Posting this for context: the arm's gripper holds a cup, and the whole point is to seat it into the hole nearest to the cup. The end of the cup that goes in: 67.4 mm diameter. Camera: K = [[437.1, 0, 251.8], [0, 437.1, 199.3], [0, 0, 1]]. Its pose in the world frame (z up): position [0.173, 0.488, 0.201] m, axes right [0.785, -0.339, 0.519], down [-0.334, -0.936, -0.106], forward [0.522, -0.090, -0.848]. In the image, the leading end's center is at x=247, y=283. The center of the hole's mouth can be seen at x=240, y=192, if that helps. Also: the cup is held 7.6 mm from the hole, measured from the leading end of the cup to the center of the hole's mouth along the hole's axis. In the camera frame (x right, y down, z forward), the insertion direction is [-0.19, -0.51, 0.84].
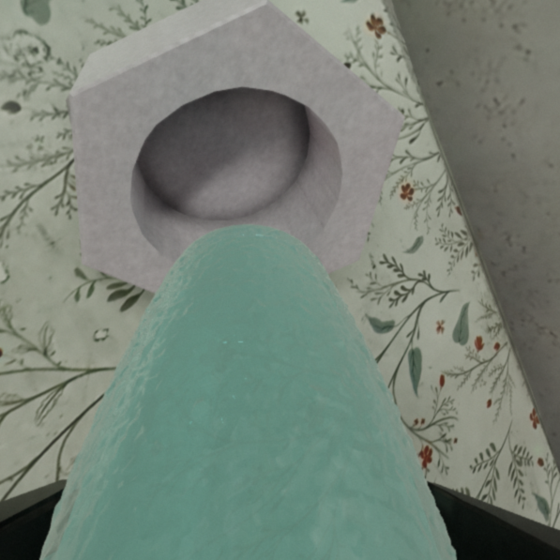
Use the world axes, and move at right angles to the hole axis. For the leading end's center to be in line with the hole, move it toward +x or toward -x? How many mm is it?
0.1 mm -x
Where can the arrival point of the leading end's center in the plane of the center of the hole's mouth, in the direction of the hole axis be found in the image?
x=243, y=269
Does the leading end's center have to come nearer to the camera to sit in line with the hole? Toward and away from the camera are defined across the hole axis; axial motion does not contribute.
yes
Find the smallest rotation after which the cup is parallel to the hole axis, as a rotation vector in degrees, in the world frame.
[0, 9, 5]
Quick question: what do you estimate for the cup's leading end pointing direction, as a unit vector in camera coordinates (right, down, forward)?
[-0.01, -0.52, 0.85]
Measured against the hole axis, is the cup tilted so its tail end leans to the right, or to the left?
left
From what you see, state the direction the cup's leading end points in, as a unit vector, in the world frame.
[0.61, 0.42, -0.67]
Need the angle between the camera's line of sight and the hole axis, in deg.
32
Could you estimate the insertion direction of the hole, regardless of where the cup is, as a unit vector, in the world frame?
[0.46, 0.47, -0.76]
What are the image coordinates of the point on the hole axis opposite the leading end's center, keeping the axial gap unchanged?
x=244, y=205
